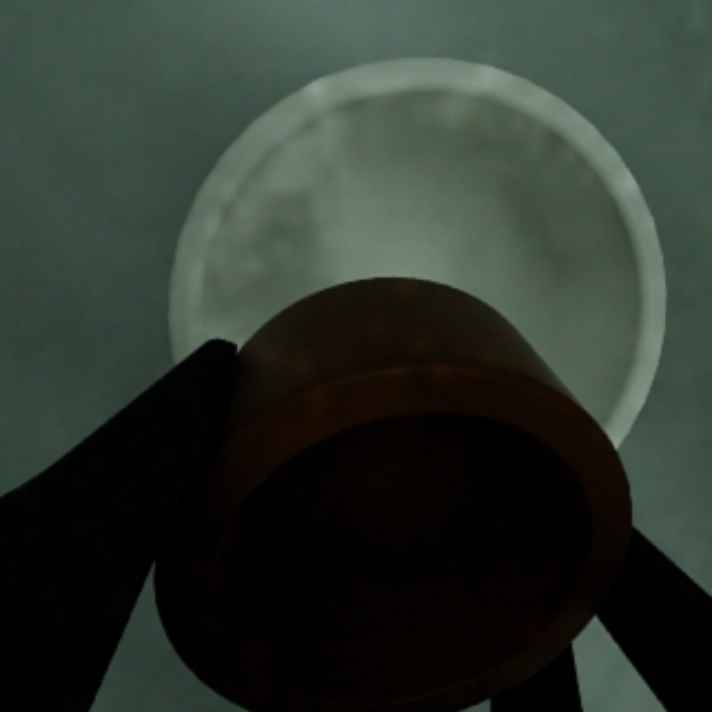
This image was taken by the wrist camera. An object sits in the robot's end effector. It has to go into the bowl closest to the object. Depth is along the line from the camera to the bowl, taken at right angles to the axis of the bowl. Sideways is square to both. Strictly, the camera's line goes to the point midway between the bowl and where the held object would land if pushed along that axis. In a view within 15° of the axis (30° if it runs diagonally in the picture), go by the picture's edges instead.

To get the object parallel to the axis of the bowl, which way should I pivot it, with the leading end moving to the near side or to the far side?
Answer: Far side
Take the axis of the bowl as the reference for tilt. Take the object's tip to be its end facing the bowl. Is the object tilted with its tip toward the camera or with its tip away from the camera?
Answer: It's tilted 13° with its tip toward the camera.
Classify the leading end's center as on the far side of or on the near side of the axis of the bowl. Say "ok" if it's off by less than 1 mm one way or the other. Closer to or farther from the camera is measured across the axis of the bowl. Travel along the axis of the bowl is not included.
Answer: Far side
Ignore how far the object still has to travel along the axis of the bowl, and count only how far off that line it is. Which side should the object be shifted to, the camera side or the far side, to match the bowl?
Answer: The camera side, 7 mm.
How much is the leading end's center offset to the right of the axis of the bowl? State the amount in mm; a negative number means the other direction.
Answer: -14
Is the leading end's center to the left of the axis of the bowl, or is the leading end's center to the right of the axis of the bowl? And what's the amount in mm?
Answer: 14 mm left
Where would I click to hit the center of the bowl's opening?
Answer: (434, 324)
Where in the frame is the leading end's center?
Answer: (386, 428)
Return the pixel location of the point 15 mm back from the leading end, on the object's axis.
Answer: (399, 500)
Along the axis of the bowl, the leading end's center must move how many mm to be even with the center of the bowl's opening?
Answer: Unclear when looking along the axis: roughly 20 to 31 mm. A side view would help.
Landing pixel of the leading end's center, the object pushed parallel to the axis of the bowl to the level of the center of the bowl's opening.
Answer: (379, 383)
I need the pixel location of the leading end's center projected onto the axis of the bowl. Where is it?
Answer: (457, 352)
